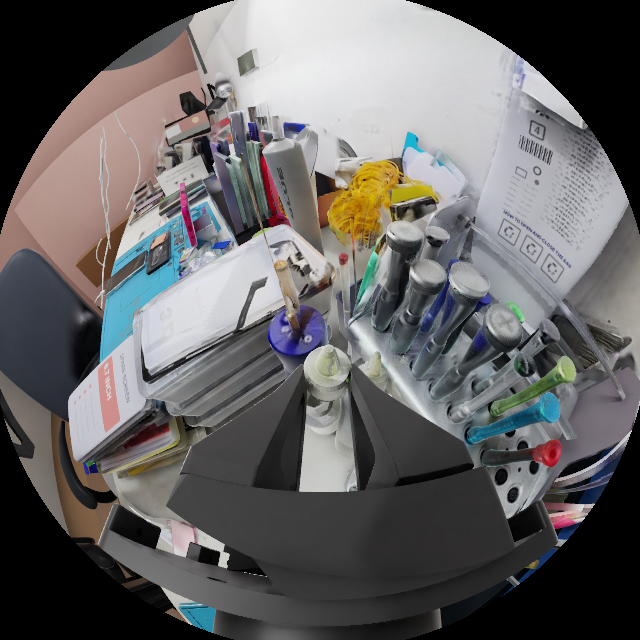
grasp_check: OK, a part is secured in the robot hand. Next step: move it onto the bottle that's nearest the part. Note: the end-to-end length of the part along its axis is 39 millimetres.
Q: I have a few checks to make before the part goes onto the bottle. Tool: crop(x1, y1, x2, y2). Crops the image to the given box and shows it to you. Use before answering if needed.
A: crop(280, 340, 380, 440)
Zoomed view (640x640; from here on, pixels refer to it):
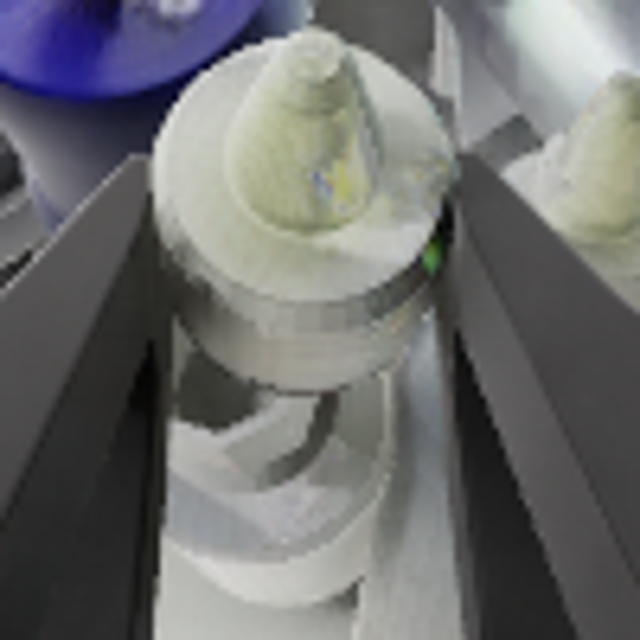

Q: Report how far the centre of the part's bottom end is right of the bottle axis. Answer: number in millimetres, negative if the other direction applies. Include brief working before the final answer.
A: Leading end at x=297, y=269, bottle at x=214, y=360
Gap along the axis ≈ 25.3 mm
Pushed straight on, it lands at x=322, y=339
Its miss has a component of 108.2 px right
Scale that way ≈ 9.97 px/mm
Offset = 108.2 / 9.97 = 10.9 mm
=> 10.9

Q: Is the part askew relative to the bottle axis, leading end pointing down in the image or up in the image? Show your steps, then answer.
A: Leading end at x=297, y=269
30 mm back along its center line: x=300, y=113
If it were straight, that would be at x=252, y=138
The difference has a component of 23.9 px up in the image
At about 14.14 px/mm, that's 23.9 / 14.14 = 1.7 mm
Its tail end leans asin(1.7 / 30) = 3° that way, so its leading end points down in the image
=> down

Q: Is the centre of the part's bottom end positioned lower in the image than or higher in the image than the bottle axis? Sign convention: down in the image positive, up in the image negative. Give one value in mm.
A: -1.8
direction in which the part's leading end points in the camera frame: [0.02, 0.58, 0.81]
